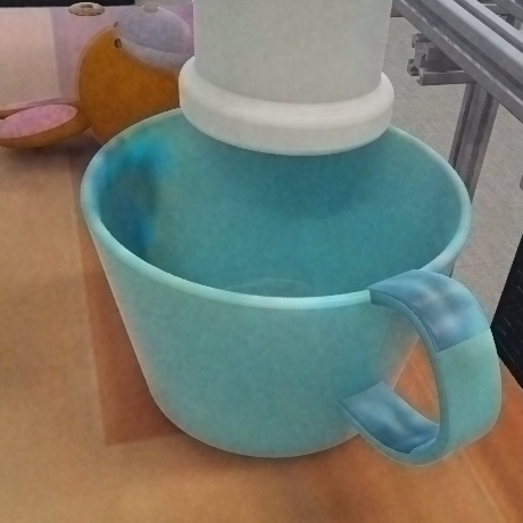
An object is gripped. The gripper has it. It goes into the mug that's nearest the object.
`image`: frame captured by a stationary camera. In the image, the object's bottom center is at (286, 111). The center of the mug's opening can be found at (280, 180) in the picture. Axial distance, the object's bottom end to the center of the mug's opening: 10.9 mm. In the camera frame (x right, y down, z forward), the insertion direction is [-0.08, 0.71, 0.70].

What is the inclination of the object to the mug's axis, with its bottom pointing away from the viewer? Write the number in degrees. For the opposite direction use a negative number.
-3

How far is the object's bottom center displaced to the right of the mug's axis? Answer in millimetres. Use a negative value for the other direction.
0

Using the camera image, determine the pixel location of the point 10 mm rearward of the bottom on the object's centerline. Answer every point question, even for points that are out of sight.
(290, 36)

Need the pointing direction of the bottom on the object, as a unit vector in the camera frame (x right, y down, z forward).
[-0.09, 0.74, 0.66]

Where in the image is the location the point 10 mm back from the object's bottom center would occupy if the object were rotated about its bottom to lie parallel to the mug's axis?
(290, 38)

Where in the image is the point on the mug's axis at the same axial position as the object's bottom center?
(284, 111)
